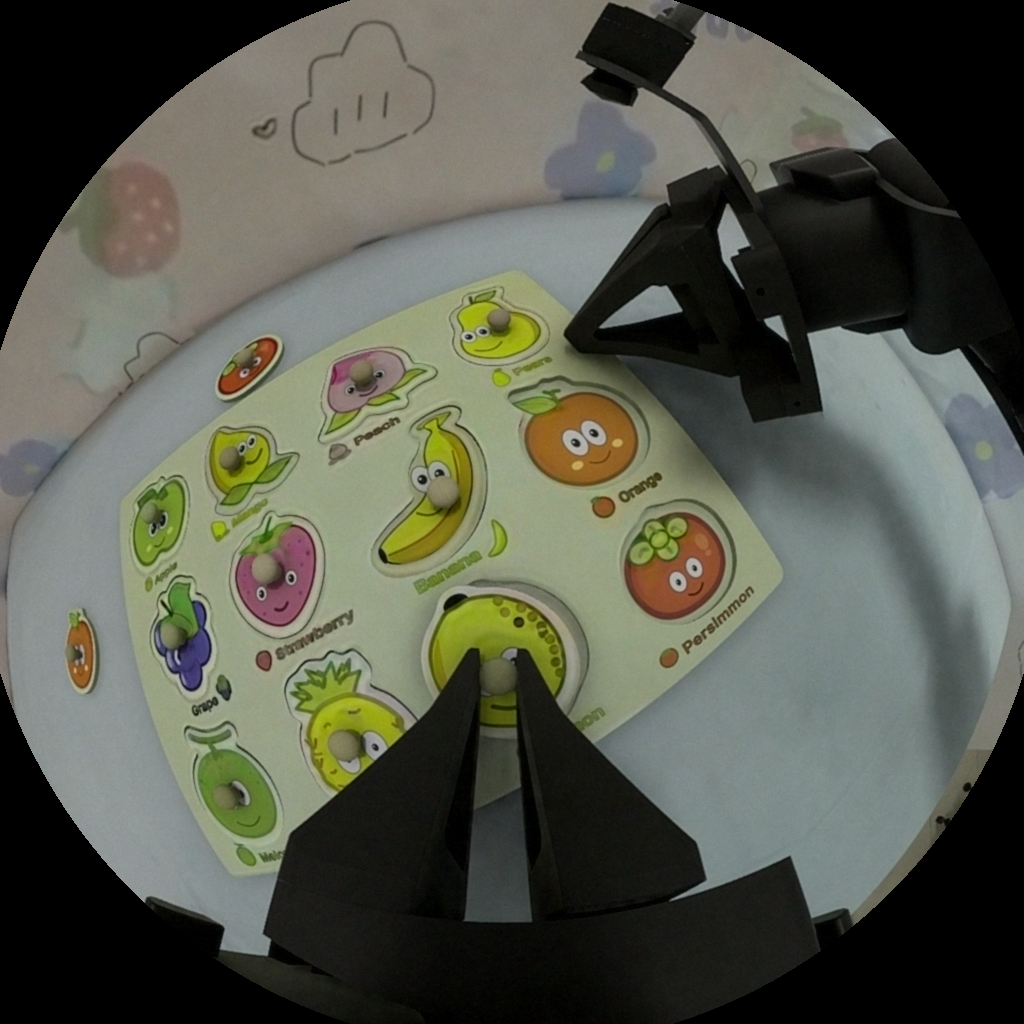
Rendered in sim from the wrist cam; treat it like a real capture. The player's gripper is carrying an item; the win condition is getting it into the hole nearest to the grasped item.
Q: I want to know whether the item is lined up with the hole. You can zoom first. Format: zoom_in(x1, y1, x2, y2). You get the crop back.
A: zoom_in(350, 500, 660, 810)
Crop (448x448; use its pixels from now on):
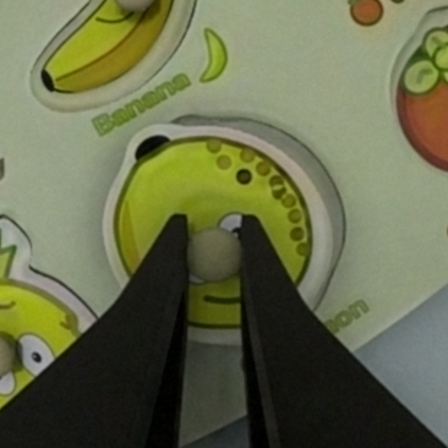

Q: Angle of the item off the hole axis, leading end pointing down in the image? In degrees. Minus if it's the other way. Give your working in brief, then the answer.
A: Leading end at (216, 238)
10 mm back along its center line: (215, 250)
If it were straight, that would be at (215, 240)
The difference has a component of 10.1 px down in the image
At about 4.72 px/mm, that's 10.1 / 4.72 = 2.1 mm
Its rear end leans asin(2.1 / 10) = 12° that way, so its leading end points up in the image
Final answer: -12

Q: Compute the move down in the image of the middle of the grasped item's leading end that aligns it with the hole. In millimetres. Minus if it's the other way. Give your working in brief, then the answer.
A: Leading end at (216, 238), hole at (238, 223)
Gap along the axis ≈ 7.8 mm
Pushed straight in, it lands at (217, 236)
Its miss has a component of 13.1 px down in the image
Scale that way ≈ 4.09 px/mm
Offset = 13.1 / 4.09 = 3.2 mm
Final answer: -3.2

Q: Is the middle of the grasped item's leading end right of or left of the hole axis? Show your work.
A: Leading end at (216, 238), hole at (238, 223)
Gap along the axis ≈ 7.8 mm
Pushed straight in, it lands at (217, 236)
Its miss has a component of 21.1 px left
Scale that way ≈ 4.21 px/mm
Offset = 21.1 / 4.21 = 5.0 mm
Final answer: Left

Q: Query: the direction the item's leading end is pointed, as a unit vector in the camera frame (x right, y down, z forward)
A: [-0.01, 0.14, 0.99]

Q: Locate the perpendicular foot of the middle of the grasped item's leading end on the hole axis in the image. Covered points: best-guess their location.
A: (238, 224)

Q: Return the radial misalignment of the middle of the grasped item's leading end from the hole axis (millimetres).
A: 5.9 mm
